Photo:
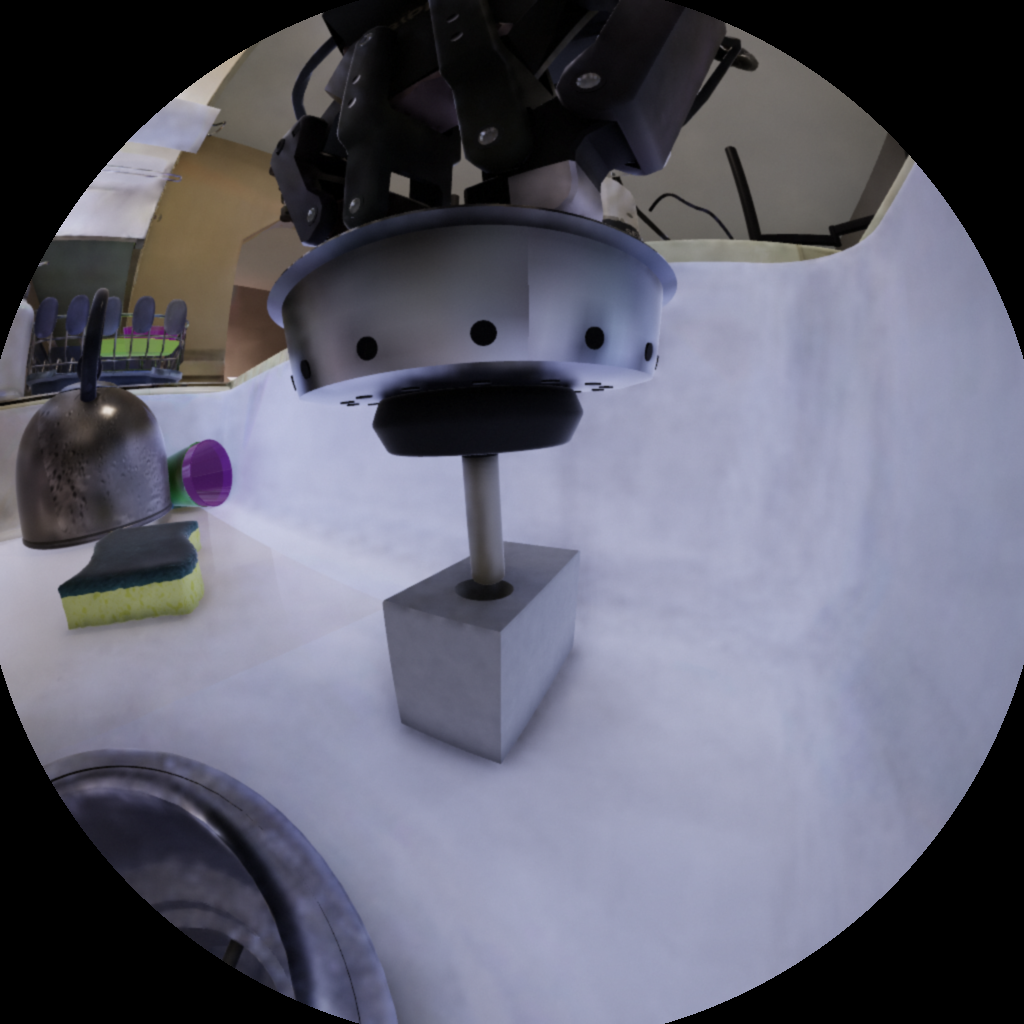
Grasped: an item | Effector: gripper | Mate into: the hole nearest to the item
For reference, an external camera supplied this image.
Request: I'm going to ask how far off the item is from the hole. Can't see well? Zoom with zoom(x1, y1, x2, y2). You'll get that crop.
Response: zoom(410, 470, 580, 640)
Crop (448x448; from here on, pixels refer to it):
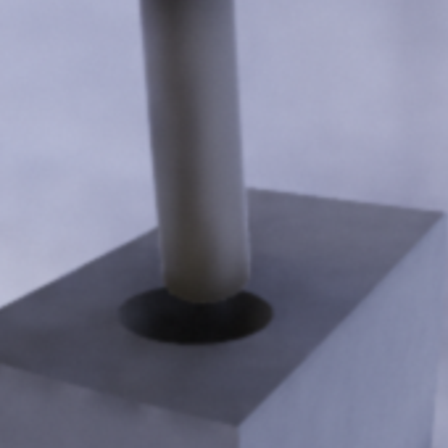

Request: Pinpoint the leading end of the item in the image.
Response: [207, 289]

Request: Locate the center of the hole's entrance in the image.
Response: [195, 312]

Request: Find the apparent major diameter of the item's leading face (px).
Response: 87

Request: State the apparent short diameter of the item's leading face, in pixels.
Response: 38

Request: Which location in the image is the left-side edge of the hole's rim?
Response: [117, 312]

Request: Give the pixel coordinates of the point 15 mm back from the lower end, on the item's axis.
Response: [195, 128]

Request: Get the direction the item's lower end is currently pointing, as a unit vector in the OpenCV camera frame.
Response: [0.05, 0.96, 0.27]

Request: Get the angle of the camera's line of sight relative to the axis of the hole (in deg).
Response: 67

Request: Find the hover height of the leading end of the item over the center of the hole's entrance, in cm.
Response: 0.1

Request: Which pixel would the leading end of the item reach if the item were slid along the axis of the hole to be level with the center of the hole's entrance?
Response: [207, 304]

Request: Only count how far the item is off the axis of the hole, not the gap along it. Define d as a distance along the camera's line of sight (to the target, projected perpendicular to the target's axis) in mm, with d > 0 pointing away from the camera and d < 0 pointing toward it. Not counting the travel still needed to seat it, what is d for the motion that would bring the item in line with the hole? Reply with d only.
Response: -2

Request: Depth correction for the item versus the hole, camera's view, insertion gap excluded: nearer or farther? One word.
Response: nearer

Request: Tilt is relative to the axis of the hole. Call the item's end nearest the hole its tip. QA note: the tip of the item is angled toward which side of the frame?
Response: Right

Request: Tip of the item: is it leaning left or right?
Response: Right.

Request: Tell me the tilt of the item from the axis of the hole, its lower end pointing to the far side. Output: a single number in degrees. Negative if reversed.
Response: 5

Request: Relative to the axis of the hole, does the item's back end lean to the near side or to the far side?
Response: Near side
